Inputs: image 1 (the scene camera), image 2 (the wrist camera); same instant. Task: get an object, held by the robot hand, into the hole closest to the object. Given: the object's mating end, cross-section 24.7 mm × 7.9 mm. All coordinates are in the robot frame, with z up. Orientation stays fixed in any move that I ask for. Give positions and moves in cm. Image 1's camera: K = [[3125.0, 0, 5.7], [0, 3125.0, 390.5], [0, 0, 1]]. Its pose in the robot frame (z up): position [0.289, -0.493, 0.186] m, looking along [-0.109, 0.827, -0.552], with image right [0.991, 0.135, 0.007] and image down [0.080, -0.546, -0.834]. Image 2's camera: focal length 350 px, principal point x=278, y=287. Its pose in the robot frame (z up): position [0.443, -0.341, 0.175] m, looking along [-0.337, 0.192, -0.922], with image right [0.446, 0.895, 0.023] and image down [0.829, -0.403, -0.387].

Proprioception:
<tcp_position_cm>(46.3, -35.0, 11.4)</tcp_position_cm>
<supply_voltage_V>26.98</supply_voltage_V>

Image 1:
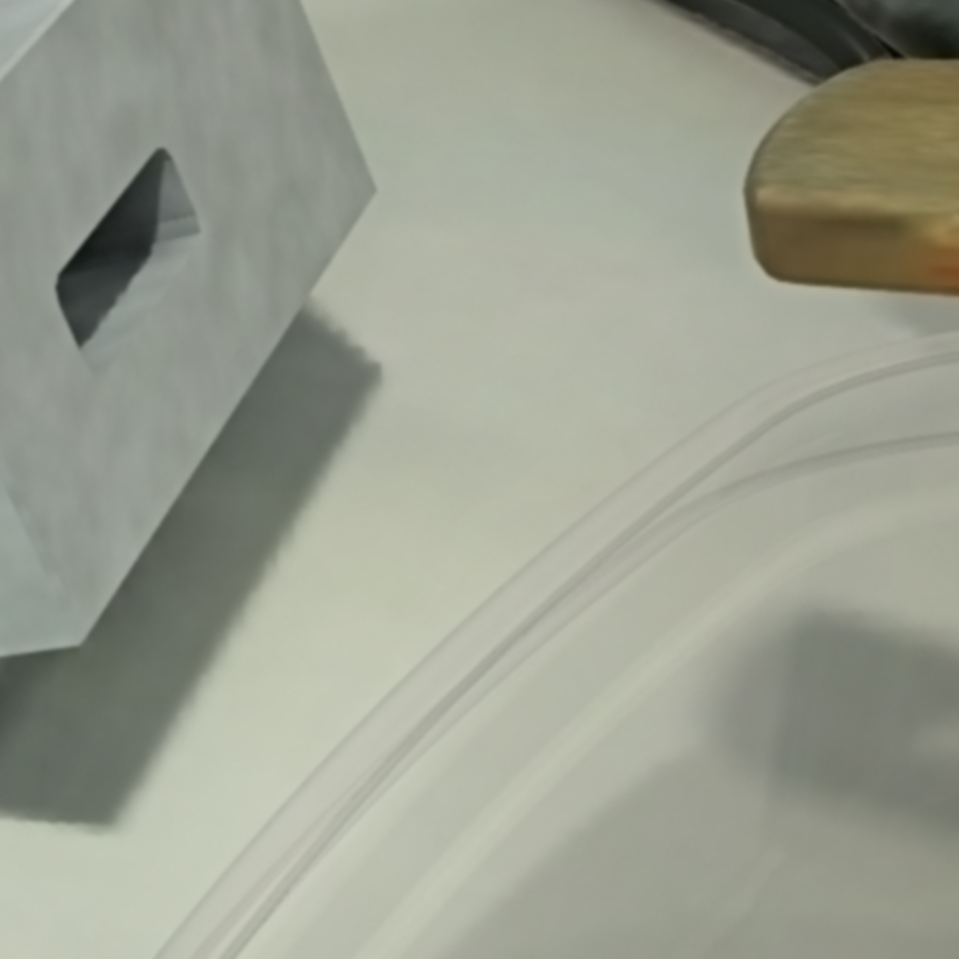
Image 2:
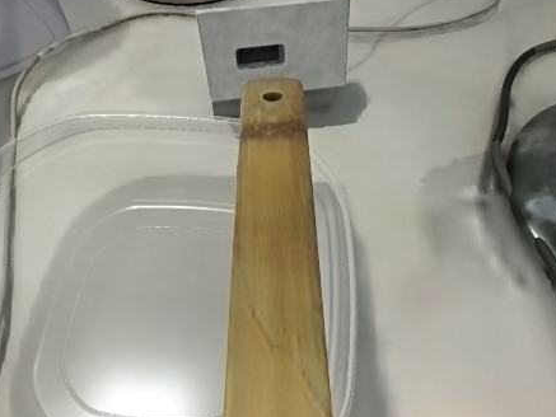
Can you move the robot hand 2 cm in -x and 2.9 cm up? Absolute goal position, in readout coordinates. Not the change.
(44.3, -35.0, 14.3)
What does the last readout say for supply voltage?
26.98 V
